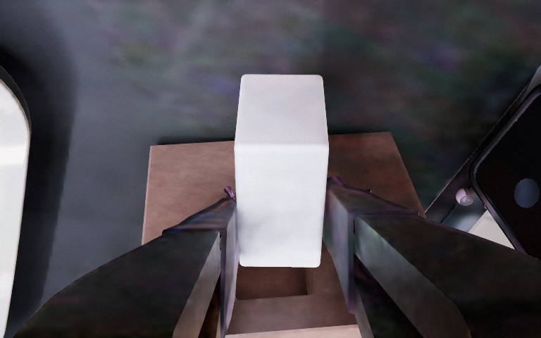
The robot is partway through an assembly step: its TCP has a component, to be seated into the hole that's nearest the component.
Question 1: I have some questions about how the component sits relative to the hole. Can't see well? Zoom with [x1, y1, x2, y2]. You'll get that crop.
[130, 0, 460, 330]
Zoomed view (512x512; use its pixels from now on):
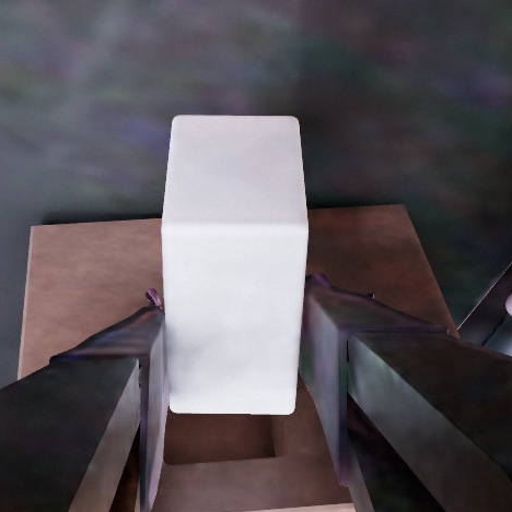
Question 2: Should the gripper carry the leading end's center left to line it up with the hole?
Yes
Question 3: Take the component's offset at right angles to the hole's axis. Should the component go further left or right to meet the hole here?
left
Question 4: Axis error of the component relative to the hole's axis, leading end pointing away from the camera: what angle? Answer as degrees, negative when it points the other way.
0
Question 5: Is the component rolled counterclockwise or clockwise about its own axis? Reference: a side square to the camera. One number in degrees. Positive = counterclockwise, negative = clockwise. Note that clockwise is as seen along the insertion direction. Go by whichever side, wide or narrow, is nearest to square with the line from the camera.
0
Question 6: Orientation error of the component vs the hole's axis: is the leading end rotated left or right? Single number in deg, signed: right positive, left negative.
0
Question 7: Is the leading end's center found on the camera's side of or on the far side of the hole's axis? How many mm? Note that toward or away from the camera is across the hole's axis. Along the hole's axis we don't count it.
0.2 mm to the far side
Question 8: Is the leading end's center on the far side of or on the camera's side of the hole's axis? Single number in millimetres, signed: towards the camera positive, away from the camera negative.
-0.2
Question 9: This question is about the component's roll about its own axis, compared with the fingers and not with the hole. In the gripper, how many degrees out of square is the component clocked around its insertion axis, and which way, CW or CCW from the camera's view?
4° CW
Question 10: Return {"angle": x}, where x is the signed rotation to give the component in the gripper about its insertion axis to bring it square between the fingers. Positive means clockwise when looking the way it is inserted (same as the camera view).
{"angle": -4}
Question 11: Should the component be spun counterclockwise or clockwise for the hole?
Counterclockwise
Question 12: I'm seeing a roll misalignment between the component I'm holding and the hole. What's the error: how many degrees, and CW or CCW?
6° CW
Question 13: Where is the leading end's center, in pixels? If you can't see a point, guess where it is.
(232, 350)
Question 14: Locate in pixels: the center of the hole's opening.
(217, 392)
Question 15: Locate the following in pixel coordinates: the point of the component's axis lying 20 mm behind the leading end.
(233, 256)
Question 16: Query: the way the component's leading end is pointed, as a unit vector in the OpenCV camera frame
[0.00, 0.77, 0.63]
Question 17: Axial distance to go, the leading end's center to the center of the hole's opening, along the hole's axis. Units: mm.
10.0 mm
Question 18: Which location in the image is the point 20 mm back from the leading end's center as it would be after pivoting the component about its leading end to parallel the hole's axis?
(233, 256)
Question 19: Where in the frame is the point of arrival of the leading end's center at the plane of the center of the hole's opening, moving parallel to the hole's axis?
(232, 391)
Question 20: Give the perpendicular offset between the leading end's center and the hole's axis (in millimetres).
2.5
